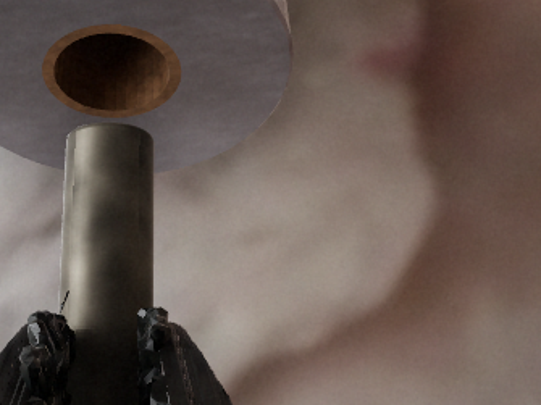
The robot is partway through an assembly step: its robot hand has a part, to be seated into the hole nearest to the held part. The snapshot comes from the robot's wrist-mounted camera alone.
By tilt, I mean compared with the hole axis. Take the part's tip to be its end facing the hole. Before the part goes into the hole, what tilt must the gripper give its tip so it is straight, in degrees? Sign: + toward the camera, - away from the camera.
-17°
